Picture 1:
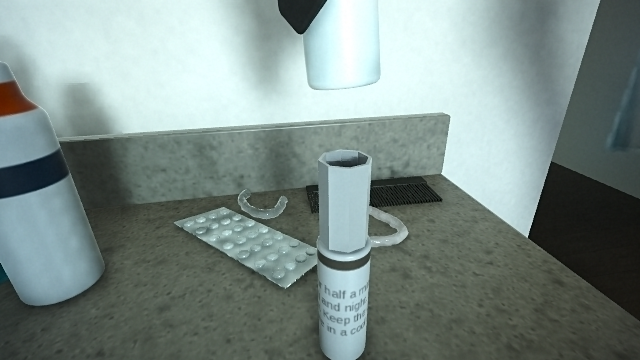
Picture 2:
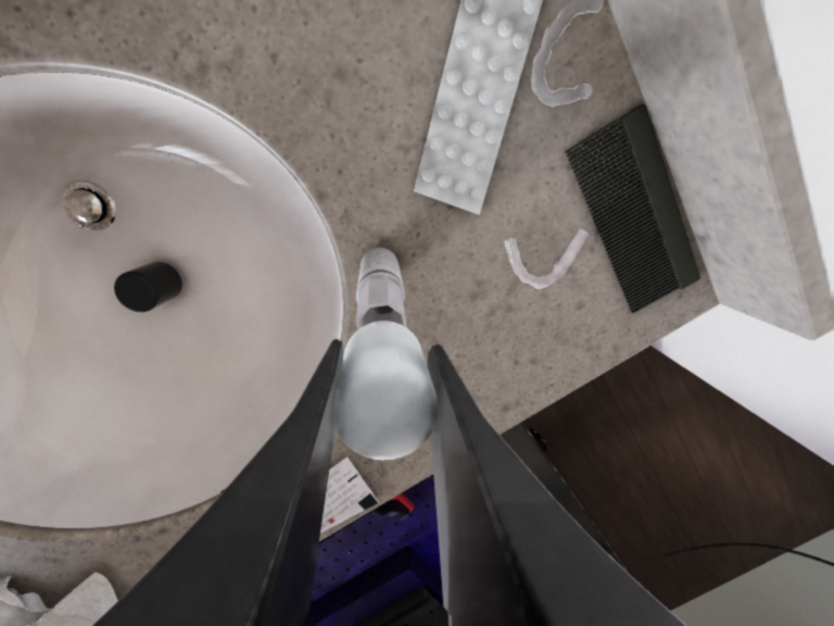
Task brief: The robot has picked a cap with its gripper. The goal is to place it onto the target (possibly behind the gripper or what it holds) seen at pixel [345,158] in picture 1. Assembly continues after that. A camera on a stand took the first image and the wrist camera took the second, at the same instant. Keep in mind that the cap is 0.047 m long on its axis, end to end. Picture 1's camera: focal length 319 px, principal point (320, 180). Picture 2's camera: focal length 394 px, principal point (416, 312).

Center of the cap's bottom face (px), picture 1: (344, 85)
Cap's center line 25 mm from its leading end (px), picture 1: (338, 17)
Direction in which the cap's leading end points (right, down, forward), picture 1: [0.11, 0.92, 0.38]
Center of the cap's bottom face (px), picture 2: (383, 356)
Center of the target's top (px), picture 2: (381, 326)
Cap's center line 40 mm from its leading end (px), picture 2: (385, 405)
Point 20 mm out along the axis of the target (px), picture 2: (382, 344)
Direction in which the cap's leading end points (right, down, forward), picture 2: [-0.10, -0.25, 0.96]
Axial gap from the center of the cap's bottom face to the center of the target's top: 32 mm
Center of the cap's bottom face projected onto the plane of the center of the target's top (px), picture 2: (382, 324)
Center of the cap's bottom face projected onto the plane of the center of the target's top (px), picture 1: (343, 157)
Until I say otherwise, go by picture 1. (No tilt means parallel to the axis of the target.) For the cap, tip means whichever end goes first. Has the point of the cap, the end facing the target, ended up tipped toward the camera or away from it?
Toward the camera
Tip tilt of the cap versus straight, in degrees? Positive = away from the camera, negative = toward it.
-1.9°
